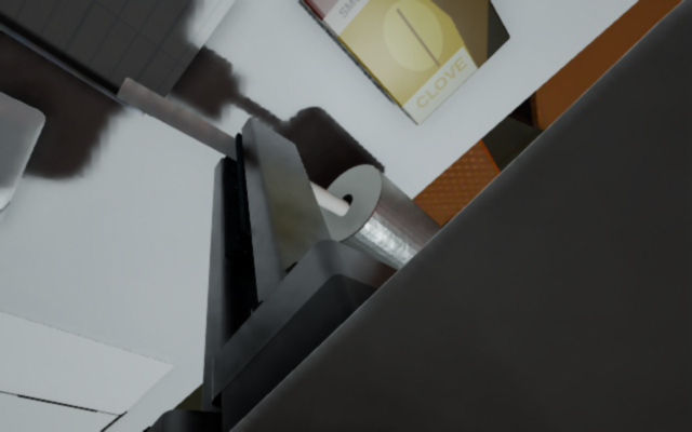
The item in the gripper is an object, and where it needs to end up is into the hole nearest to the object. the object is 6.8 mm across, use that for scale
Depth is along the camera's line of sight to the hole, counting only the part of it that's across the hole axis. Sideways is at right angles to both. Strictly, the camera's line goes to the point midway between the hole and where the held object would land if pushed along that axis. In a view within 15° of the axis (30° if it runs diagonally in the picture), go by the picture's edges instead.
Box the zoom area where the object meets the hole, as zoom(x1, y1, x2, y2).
zoom(300, 160, 410, 270)
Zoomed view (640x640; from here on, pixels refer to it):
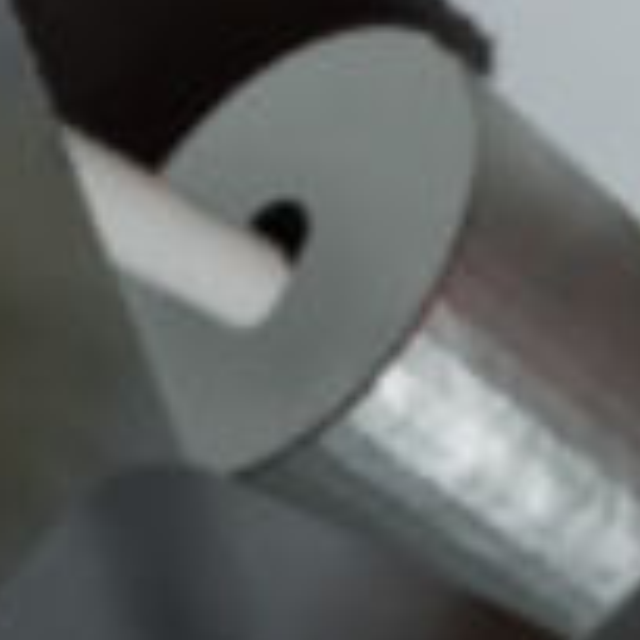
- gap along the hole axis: 5.0 mm
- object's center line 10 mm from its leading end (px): (154, 230)
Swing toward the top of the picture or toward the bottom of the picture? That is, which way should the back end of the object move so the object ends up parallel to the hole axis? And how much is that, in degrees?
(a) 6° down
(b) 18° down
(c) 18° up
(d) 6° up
d
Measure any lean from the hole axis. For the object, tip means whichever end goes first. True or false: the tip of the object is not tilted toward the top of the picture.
False
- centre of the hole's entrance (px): (266, 247)
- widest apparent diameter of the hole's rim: 111 px
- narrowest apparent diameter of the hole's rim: 61 px
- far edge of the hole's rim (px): (242, 229)
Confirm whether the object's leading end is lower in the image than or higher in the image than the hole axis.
lower
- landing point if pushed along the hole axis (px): (303, 320)
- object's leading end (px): (258, 287)
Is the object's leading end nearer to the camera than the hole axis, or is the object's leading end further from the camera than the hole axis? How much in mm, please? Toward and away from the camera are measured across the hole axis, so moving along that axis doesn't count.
nearer, 9.9 mm
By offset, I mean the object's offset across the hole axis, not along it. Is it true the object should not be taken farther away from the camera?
No
